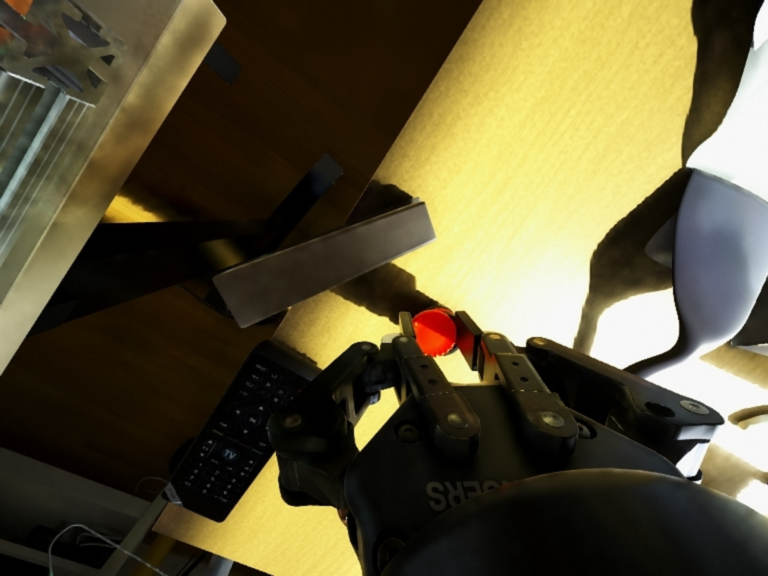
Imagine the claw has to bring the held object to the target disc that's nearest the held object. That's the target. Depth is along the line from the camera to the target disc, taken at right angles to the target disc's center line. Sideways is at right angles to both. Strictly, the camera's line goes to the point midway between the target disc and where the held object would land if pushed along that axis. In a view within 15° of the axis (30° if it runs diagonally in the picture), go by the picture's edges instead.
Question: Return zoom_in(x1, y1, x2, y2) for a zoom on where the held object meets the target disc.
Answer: zoom_in(360, 280, 490, 410)
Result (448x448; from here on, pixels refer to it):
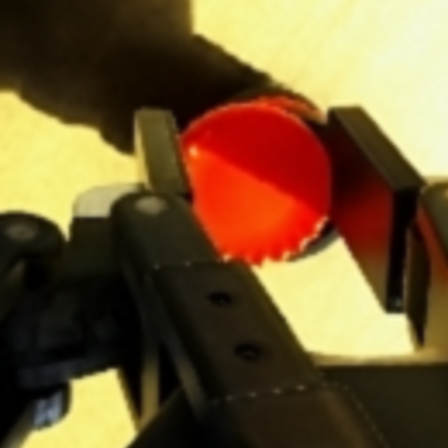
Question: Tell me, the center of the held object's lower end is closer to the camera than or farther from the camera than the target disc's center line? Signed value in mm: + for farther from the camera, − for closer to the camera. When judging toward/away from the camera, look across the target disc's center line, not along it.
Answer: -8.0
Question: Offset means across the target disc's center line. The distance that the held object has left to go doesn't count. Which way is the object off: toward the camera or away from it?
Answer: Toward the camera, 8.0 mm.
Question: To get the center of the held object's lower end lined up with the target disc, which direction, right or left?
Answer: right
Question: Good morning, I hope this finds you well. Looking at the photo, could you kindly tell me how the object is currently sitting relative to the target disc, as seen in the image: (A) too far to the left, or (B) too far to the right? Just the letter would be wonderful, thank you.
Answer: A
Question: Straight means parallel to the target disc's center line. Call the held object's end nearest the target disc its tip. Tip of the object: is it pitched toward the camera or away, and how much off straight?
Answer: Away, 4°
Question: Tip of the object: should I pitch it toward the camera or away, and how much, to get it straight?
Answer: Toward, 4°
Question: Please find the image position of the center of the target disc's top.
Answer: (284, 192)
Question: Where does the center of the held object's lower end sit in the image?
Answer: (244, 179)
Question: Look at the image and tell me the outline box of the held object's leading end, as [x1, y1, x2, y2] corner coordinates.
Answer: [163, 100, 325, 254]
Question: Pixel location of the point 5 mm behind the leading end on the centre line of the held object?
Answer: (249, 189)
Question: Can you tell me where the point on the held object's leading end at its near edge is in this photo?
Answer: (208, 110)
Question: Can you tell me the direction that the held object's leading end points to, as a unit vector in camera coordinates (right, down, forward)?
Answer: [-0.01, -0.21, 0.98]
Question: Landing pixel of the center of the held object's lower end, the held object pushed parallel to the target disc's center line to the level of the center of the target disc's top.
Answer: (241, 173)
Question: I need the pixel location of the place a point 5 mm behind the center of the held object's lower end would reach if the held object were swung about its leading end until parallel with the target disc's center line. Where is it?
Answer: (250, 190)
